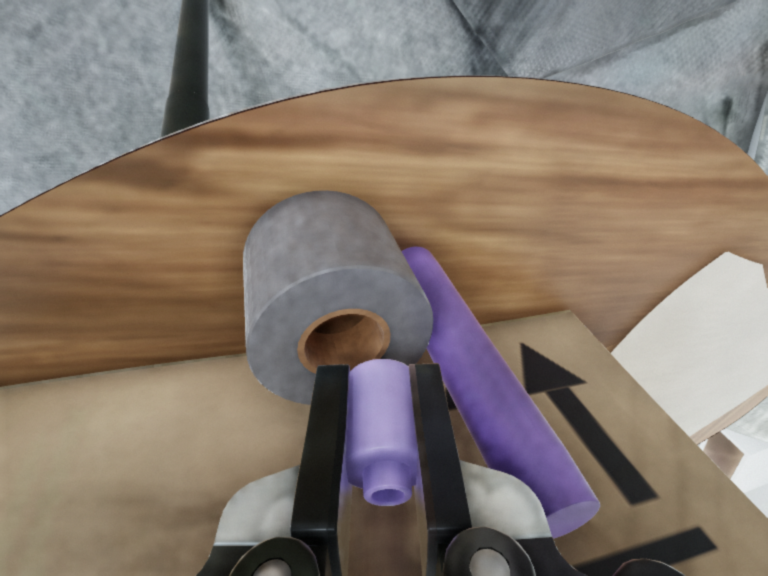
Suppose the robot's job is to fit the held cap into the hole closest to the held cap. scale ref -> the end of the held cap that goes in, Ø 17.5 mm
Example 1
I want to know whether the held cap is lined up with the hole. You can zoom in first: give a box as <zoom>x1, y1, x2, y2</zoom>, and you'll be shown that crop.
<zoom>220, 180, 520, 480</zoom>
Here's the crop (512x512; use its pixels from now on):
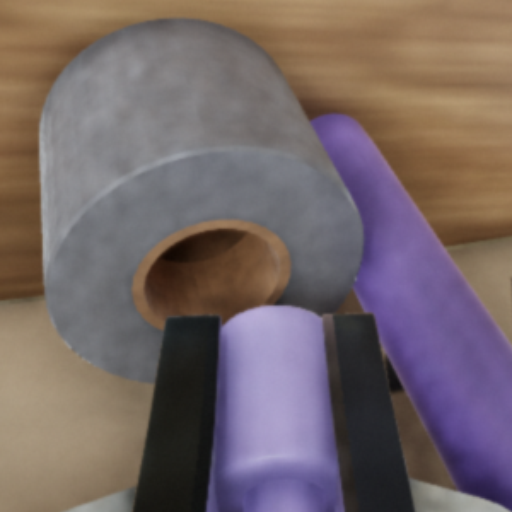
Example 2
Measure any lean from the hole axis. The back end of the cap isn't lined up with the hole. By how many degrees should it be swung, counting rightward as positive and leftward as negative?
+14°
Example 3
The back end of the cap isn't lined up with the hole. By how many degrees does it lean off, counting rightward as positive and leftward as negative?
-14°
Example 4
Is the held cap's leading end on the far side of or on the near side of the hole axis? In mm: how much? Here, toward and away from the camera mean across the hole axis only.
near side, 2.6 mm
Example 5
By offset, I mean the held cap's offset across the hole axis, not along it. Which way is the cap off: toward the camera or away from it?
Toward the camera, 2.6 mm.
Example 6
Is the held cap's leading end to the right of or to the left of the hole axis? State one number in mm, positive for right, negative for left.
5.8
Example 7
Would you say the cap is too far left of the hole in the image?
No
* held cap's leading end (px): [275, 340]
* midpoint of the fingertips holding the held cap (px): [273, 369]
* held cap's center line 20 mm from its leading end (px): [280, 487]
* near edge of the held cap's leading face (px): [264, 302]
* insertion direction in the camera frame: [-0.27, -0.60, 0.76]
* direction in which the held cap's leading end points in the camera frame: [-0.03, -0.67, 0.74]
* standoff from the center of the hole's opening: 16.2 mm
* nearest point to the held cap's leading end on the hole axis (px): [237, 365]
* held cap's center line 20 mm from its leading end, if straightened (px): [322, 476]
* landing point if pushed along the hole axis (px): [247, 258]
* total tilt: 14°
